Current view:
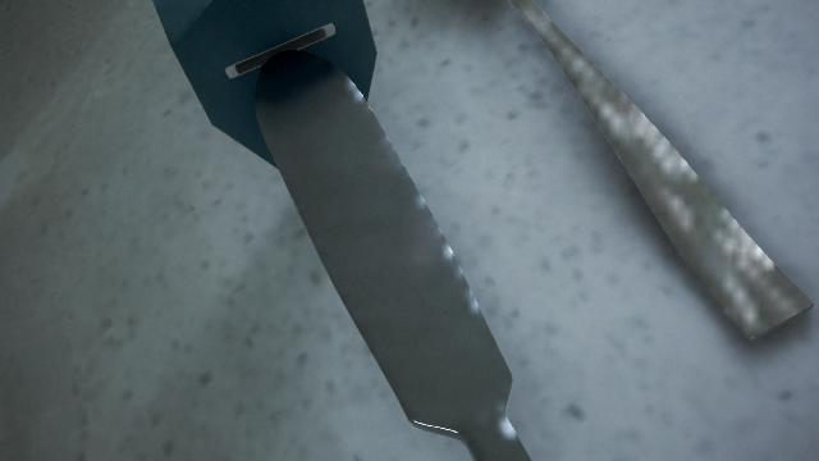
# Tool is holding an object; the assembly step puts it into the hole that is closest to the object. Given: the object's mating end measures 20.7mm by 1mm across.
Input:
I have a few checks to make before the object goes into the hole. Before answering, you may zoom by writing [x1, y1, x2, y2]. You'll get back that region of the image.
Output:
[150, 0, 510, 360]
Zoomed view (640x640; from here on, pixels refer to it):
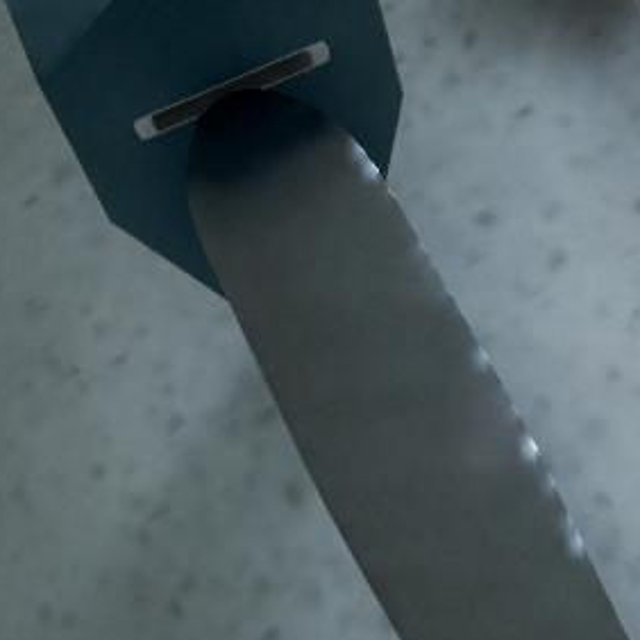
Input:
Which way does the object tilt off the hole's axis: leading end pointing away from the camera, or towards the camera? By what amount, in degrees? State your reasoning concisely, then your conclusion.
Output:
If it were straight, the object would be seen about 39° from end-on
It's seen about 43° from end-on
Its rear end leans 43 - 39 = 4° away from the camera, so its leading end points towards the camera
Answer: 4° towards
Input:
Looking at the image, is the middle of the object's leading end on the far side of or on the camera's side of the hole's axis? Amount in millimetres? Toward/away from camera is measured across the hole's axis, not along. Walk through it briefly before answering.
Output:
Leading end at (233, 94), hole at (233, 90)
Gap along the axis ≈ 1.0 mm
Pushed straight in, it lands at (231, 90)
Its miss has a component of 1.4 px towards the camera
Scale that way ≈ 6.28 px/mm
Offset = 1.4 / 6.28 = 0.2 mm
Answer: 0.2 mm to the camera's side
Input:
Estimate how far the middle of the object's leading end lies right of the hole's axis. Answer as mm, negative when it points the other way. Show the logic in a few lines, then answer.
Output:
Leading end at (233, 94), hole at (233, 90)
Gap along the axis ≈ 1.0 mm
Pushed straight in, it lands at (231, 90)
Its miss has a component of 1.6 px left
Scale that way ≈ 7.78 px/mm
Offset = 1.6 / 7.78 = 0.2 mm
Answer: -0.2
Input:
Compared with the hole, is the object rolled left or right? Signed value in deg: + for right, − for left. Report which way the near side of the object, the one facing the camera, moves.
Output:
+7
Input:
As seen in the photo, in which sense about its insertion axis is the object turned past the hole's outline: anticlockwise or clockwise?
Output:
clockwise
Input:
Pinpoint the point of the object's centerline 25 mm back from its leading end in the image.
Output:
(301, 226)
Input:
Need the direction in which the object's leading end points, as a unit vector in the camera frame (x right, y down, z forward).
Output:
[-0.41, -0.74, 0.54]
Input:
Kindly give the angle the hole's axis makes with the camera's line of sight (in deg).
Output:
39
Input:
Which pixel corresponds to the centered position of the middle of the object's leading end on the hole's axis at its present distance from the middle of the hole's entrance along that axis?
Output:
(235, 95)
